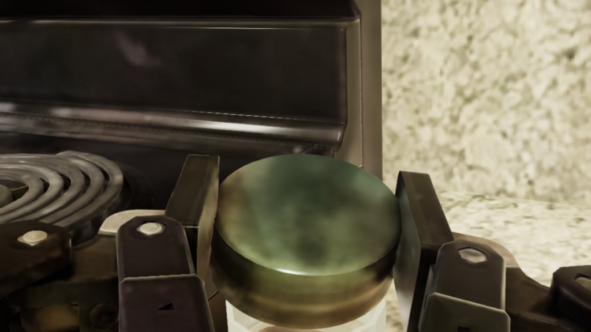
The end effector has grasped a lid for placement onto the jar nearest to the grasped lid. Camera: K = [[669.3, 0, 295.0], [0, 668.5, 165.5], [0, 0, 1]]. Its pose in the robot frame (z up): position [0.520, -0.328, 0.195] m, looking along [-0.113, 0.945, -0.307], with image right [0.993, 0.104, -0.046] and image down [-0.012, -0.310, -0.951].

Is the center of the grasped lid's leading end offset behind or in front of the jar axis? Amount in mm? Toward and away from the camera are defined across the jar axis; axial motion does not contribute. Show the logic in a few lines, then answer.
Lower end at [301, 257], jar at [304, 301]
Gap along the axis ≈ 11.7 mm
Pushed straight on, it lands at [303, 301]
Its miss has a component of 0.0 px toward the viewer
Scale that way ≈ 2.04 px/mm
Offset = 0.0 / 2.04 = 0.0 mm
Answer: 0.0 mm

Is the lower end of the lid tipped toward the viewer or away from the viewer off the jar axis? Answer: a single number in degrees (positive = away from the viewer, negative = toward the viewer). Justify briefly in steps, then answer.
If it were straight, the lid would be seen about 64° from end-on
It's seen about 48° from end-on
Its upper end leans 64 - 48 = 16° toward the viewer, so its lower end points away from the viewer
Answer: +16

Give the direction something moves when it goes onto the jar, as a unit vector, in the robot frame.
[0.00, 0.00, -1.00]

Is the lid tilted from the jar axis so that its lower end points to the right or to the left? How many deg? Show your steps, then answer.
Lower end at [301, 257]
10 mm back along its center line: [304, 225]
If it were straight, that would be at [299, 219]
The difference has a component of 5.0 px to the right
At about 4.3 px/mm, that's 5.0 / 4.3 = 1.2 mm
Its upper end leans asin(1.2 / 10) = 7° that way, so its lower end points to the left
Answer: 7° left

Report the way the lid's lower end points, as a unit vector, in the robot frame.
[-0.15, 0.27, -0.95]
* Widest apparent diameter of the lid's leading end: 186 px
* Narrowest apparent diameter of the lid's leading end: 128 px
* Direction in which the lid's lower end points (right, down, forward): [-0.07, 0.82, 0.56]
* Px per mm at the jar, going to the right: 4.1
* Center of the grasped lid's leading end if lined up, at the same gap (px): [302, 257]
